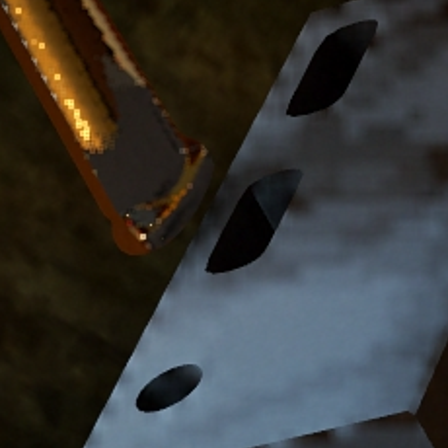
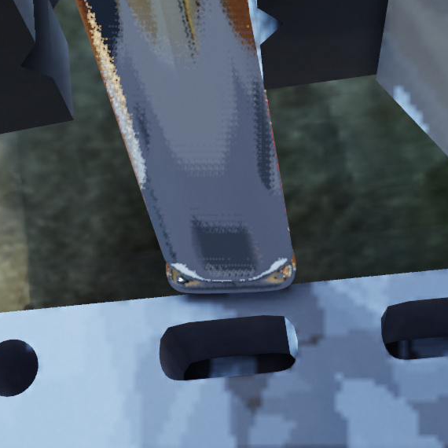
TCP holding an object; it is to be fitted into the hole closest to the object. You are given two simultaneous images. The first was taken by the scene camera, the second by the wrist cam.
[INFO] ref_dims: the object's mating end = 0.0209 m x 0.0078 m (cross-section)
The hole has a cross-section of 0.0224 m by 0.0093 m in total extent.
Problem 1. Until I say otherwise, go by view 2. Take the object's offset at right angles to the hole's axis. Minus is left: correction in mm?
-4.8 mm

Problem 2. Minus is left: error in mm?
4.8 mm

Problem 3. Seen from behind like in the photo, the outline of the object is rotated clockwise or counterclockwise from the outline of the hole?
clockwise

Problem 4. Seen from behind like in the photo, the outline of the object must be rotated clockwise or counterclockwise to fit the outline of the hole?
counterclockwise

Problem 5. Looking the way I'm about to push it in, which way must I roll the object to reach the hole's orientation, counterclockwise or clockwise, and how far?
Counterclockwise, 3°.

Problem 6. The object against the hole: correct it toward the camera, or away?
toward the camera

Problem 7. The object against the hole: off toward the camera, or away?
away

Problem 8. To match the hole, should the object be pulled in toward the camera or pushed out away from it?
Pulled in
